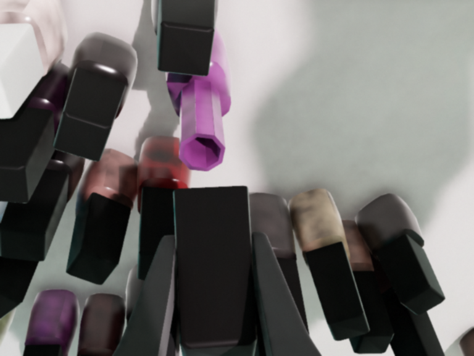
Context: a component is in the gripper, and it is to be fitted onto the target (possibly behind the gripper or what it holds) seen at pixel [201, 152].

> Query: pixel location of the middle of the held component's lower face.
(211, 208)
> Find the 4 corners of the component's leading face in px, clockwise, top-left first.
(172, 188), (248, 185), (245, 225), (178, 228)
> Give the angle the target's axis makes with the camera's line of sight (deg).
34 degrees
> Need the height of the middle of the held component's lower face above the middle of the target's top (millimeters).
27.5 mm
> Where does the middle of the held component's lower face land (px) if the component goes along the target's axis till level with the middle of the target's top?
(208, 151)
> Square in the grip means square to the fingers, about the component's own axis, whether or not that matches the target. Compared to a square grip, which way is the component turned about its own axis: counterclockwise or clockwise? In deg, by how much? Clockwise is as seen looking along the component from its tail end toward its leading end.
Clockwise, 1 degree
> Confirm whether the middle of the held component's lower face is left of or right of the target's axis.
Right
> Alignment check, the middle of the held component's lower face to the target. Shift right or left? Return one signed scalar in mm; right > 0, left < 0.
-2.0
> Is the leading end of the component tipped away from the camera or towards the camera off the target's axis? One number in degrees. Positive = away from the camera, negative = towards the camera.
-16
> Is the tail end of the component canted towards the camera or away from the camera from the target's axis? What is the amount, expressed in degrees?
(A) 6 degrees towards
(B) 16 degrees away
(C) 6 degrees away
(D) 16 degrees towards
B
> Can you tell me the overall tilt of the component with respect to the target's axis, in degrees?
16 degrees
